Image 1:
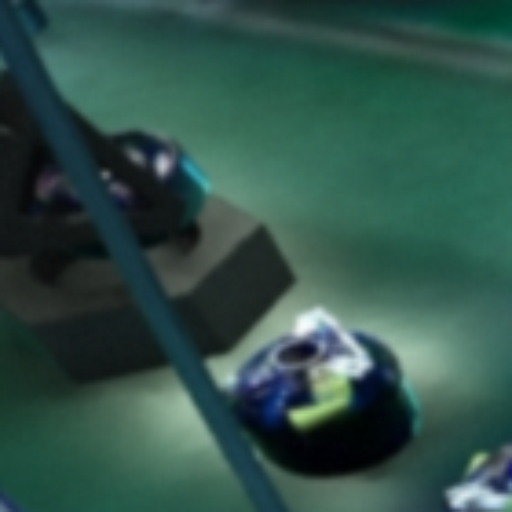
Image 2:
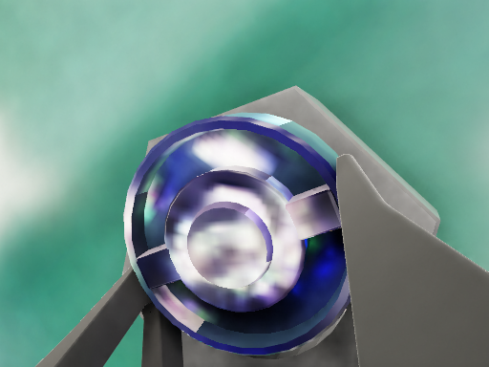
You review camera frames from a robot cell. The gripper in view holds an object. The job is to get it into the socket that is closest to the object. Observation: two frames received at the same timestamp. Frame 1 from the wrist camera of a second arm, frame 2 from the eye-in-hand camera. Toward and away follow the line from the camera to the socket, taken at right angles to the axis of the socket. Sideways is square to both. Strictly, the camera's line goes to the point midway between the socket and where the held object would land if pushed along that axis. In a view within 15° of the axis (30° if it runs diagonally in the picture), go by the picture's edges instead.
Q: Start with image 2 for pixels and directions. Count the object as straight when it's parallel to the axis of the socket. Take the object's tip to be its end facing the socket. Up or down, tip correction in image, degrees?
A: Down 11°
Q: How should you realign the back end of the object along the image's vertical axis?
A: Tilt it up
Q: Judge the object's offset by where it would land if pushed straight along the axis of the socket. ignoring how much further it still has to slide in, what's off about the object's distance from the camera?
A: it's too close
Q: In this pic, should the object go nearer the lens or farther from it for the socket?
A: Farther
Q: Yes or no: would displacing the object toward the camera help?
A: No
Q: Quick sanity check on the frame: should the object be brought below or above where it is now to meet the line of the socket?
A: Below
